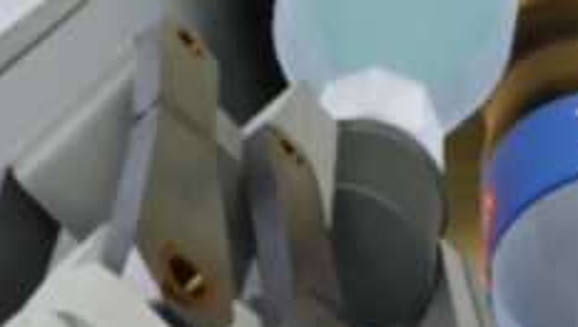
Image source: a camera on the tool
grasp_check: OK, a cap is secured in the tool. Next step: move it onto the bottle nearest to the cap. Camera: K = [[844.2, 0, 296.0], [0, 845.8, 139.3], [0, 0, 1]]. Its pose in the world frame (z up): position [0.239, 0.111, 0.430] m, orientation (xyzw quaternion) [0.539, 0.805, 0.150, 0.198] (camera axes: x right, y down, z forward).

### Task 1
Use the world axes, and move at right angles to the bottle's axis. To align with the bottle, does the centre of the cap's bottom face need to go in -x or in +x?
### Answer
-x
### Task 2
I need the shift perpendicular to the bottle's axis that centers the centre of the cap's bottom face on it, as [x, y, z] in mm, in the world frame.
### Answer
[-5.0, -0.4, 0.0]
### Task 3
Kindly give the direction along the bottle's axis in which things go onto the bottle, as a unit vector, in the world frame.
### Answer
[0.00, 0.00, -1.00]
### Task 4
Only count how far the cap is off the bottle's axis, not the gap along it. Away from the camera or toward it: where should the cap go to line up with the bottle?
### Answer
Toward it
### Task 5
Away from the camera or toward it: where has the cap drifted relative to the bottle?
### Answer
Away from it
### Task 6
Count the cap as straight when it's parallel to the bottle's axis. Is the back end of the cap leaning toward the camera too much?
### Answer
Yes
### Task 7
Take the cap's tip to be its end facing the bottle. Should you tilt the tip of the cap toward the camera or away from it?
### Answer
toward
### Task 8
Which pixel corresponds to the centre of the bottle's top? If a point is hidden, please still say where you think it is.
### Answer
(368, 174)
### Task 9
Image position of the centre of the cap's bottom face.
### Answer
(360, 200)
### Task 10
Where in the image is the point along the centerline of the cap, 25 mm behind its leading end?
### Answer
(339, 261)
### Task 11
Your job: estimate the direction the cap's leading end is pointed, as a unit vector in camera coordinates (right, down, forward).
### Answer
[0.22, -0.40, 0.89]
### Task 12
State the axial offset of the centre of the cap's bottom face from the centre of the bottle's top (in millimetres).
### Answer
3 mm
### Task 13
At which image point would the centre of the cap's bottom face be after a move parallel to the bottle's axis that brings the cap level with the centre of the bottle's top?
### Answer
(361, 193)
